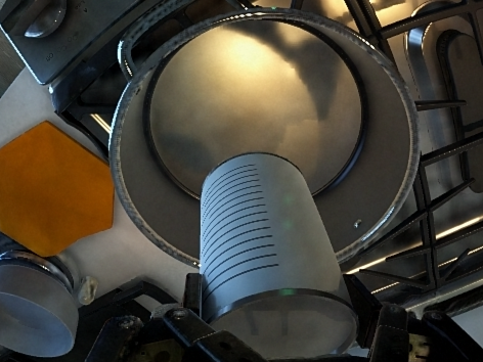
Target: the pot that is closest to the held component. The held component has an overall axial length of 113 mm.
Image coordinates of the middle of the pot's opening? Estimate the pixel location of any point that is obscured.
[272, 174]
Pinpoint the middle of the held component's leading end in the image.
[254, 198]
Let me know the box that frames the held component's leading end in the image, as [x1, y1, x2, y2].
[200, 150, 308, 239]
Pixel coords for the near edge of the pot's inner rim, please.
[236, 19]
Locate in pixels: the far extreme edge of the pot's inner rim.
[289, 274]
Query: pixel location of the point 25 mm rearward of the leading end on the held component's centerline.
[259, 221]
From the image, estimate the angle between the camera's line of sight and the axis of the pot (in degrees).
32
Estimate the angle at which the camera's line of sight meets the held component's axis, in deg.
35
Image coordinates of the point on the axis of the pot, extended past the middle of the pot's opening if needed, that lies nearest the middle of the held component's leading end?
[274, 181]
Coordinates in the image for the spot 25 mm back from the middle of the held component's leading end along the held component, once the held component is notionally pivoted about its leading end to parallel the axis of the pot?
[258, 222]
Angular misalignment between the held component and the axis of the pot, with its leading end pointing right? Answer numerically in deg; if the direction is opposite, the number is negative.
-1
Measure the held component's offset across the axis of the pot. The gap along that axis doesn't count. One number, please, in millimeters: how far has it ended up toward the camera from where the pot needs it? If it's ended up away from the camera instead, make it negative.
-11 mm
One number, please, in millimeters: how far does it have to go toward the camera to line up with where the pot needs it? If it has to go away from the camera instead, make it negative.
+11 mm
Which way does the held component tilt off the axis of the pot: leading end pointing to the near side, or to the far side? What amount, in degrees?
1 degree to the far side
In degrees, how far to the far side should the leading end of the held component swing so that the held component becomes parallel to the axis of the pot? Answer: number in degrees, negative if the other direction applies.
-1
